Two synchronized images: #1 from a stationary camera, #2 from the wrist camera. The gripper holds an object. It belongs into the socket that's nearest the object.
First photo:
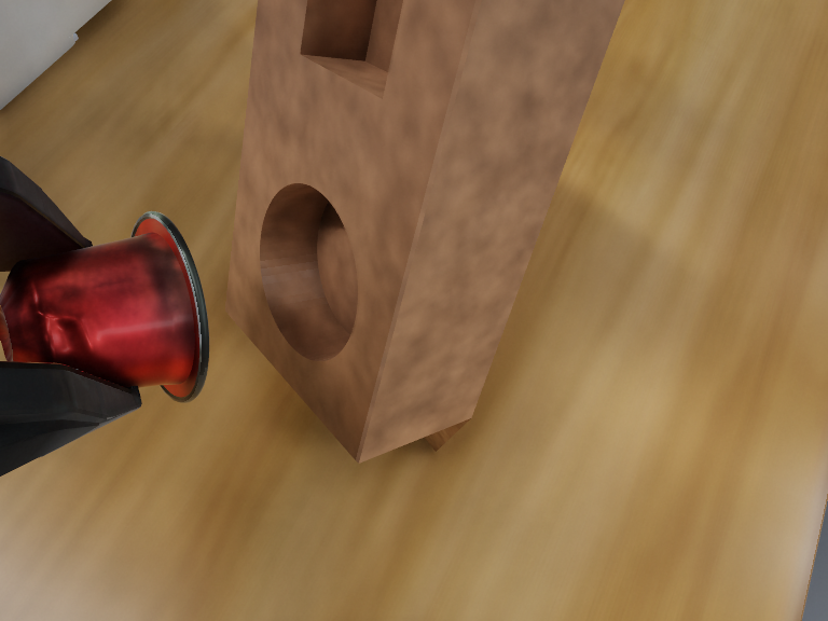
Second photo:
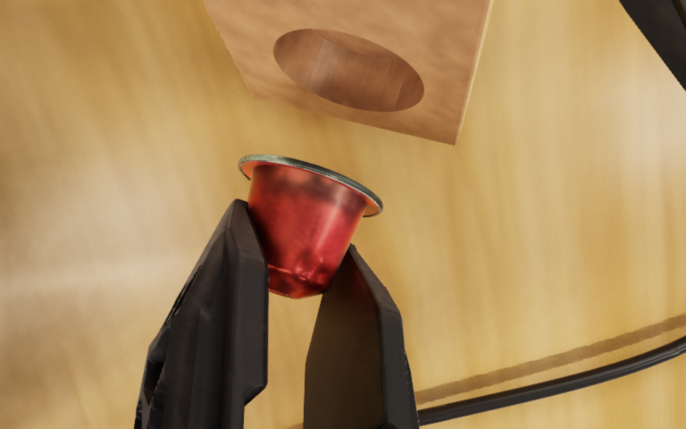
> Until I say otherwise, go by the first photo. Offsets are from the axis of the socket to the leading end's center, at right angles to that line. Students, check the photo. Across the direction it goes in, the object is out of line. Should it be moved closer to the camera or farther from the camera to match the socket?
Closer
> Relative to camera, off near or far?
Far
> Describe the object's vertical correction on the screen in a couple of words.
Move it up
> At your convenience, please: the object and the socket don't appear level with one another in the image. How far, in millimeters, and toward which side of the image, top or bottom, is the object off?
Toward the bottom, 2.5 mm
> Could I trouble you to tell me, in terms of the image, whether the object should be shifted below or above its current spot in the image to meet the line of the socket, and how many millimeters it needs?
Above, 2.5 mm
